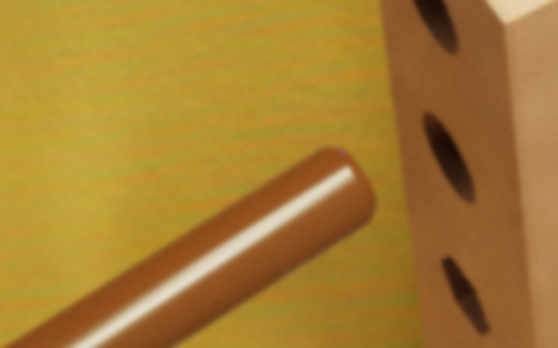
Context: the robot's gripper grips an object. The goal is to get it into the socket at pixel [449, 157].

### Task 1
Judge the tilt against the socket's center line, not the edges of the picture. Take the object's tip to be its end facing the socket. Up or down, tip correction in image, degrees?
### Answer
Down 4.6°
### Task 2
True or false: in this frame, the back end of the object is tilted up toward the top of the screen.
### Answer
False
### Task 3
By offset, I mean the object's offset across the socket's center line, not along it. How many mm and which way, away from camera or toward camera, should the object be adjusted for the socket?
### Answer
6 mm away from the camera.
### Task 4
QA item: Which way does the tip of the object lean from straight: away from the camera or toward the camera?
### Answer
The tip leans 3.7° away from the camera.
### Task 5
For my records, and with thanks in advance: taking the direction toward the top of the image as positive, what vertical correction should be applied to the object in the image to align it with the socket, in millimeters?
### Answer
-2 mm
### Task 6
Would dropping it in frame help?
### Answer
Yes
